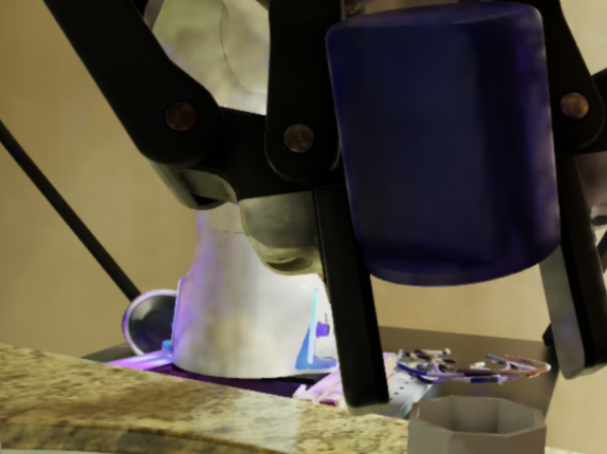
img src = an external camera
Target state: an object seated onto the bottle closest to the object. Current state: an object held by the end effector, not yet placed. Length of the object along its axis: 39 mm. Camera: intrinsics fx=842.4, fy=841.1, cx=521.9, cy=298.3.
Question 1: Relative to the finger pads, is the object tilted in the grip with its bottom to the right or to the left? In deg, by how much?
right, 1 degree
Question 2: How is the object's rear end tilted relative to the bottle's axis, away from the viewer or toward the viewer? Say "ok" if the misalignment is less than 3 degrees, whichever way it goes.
toward
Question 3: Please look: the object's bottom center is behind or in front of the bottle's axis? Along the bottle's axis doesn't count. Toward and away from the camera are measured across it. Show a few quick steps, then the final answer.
Bottom at (460, 245), bottle at (478, 414)
Gap along the axis ≈ 26.7 mm
Pushed straight on, it lands at (449, 394)
Its miss has a component of 18.0 px away from the viewer
Scale that way ≈ 1.59 px/mm
Offset = 18.0 / 1.59 = 11.3 mm
Answer: behind
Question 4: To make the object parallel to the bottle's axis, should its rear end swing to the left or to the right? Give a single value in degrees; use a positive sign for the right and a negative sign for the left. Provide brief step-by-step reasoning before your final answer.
Bottom at (460, 245)
30 mm back along its center line: (439, 70)
If it were straight, that would be at (473, 69)
The difference has a component of 31.6 px to the left
At about 6.13 px/mm, that's 31.6 / 6.13 = 5.2 mm
Its rear end leans asin(5.2 / 30) = 10° that way, so its bottom points to the right
Answer: 10
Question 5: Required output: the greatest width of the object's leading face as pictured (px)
202 px
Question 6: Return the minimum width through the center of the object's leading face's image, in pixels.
73 px
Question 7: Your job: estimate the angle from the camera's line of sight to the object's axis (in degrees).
69 degrees
